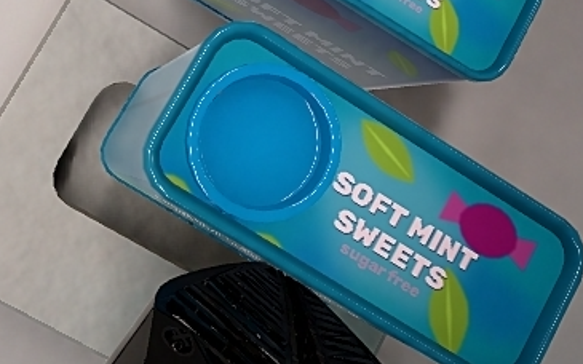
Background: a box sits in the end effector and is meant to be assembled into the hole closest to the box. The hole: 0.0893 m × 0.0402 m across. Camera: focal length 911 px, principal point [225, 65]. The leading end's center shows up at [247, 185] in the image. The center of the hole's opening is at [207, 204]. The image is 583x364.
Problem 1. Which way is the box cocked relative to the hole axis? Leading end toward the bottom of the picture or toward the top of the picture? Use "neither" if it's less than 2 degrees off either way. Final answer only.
neither
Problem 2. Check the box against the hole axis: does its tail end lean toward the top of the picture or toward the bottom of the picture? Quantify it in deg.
1.4 degrees up
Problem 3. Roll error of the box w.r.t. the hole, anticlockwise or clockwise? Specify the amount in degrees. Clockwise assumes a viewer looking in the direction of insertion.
1.6 degrees clockwise
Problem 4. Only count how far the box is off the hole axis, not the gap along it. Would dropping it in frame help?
Yes
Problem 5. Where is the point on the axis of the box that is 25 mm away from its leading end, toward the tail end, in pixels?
[270, 190]
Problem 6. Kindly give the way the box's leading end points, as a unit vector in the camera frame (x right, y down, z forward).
[-0.21, 0.09, 0.97]
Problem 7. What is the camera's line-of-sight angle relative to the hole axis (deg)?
11.7
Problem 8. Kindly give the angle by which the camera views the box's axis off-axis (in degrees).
13.7
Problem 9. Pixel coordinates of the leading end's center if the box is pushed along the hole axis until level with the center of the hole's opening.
[238, 183]
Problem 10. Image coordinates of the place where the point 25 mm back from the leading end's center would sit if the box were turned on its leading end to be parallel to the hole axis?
[269, 192]
